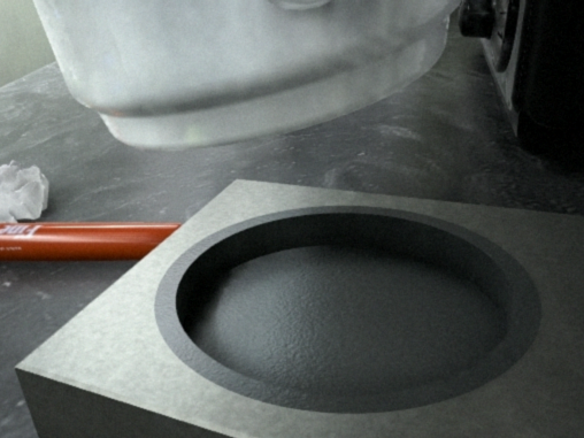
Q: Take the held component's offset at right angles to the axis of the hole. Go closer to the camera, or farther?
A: Closer.

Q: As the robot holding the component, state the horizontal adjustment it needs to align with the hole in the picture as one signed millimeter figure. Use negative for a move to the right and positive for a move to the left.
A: -13 mm

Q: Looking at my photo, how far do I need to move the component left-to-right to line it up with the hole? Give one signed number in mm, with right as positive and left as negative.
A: +13 mm

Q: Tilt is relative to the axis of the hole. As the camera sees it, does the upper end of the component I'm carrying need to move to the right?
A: Yes

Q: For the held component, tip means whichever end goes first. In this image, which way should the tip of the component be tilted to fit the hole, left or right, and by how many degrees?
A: Left, 9 degrees

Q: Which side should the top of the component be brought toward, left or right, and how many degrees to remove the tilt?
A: Right, 9°
